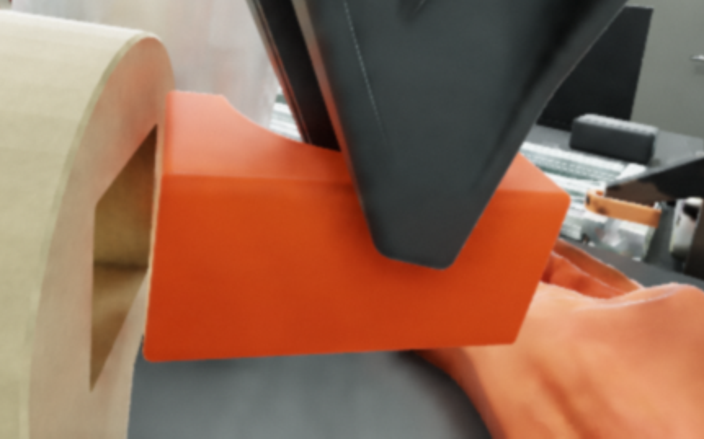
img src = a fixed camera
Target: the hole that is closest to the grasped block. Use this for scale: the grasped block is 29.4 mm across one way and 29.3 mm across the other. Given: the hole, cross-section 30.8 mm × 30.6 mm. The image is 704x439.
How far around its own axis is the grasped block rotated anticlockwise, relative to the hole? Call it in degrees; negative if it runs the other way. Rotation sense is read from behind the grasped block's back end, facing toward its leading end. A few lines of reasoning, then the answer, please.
Across its leading end, its midline runs from (146, 293) to (164, 124)
Matched to the hole, that would run from (146, 295) to (164, 122)
So it's rolled about 2° anticlockwise
Answer: 2
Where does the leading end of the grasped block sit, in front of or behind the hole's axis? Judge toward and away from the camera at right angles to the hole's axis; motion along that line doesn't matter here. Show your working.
Leading end at (154, 214), hole at (127, 244)
Gap along the axis ≈ 4.7 mm
Pushed straight in, it lands at (122, 210)
Its miss has a component of 11.7 px toward the viewer
Scale that way ≈ 1.59 px/mm
Offset = 11.7 / 1.59 = 7.4 mm
Answer: In front
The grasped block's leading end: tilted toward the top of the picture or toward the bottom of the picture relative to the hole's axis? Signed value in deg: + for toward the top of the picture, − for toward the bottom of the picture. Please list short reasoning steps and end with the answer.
Leading end at (154, 214)
50 mm back along its center line: (451, 223)
If it were straight, that would be at (477, 251)
The difference has a component of 28.0 px toward the top of the picture
At about 6.07 px/mm, that's 28.0 / 6.07 = 4.6 mm
Its back end leans asin(4.6 / 50) = 5° that way, so its leading end points toward the bottom of the picture
Answer: -5
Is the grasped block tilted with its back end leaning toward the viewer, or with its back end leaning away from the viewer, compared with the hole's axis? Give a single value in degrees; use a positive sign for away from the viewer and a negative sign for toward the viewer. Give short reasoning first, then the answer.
If it were straight, the grasped block would be seen about 79° from end-on
It's seen about 91° from end-on
Its back end leans 91 - 79 = 12° away from the viewer, so its leading end points toward the viewer
Answer: 12
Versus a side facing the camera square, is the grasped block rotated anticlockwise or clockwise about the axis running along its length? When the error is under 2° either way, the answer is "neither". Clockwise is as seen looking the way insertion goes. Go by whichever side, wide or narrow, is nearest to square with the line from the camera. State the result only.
Anticlockwise
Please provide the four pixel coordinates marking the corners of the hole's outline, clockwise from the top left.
(158, 121), (148, 269), (89, 397), (94, 206)
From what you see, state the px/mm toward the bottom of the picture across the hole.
6.6
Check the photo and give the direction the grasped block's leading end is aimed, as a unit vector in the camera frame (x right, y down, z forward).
[-0.94, -0.09, -0.32]
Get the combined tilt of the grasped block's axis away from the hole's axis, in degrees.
13°
